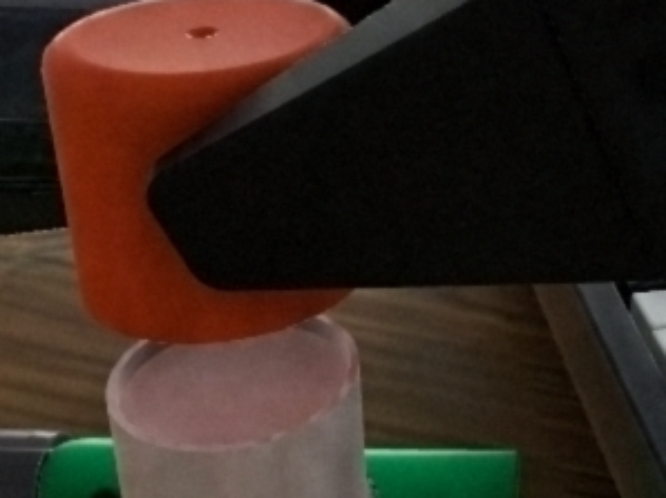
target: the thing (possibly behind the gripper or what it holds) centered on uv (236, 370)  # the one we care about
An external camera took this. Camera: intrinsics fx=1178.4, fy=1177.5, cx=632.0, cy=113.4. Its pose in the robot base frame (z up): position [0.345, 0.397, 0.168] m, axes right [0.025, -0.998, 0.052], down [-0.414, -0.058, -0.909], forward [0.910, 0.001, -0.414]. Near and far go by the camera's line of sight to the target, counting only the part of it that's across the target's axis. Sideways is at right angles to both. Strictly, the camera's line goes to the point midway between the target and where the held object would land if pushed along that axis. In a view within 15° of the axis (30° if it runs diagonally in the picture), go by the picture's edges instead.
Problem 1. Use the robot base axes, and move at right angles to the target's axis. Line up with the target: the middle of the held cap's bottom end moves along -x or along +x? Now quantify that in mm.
2.0 mm -x
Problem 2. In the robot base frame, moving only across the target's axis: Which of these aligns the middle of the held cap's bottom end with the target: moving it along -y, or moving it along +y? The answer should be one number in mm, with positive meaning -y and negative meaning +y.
0.1
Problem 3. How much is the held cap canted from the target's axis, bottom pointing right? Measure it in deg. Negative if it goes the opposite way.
1.1
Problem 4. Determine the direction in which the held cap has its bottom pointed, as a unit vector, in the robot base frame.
[-0.02, -0.03, -1.00]
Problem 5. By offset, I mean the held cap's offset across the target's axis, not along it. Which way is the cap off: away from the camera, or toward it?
away
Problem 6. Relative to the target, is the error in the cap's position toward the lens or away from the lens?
Away from the lens
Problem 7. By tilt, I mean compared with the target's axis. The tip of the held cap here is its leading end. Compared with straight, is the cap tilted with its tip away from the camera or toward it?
It's tilted with its tip toward the camera.
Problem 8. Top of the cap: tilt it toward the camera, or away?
Toward
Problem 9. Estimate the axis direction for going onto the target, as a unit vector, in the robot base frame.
[0.00, 0.00, -1.00]
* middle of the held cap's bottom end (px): [232, 267]
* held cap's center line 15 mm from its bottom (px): [213, 119]
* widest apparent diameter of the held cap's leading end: 295 px
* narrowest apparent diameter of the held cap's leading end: 137 px
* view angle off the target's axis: 54.2°
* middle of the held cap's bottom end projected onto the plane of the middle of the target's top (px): [241, 358]
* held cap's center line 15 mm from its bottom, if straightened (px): [217, 121]
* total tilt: 2.2°
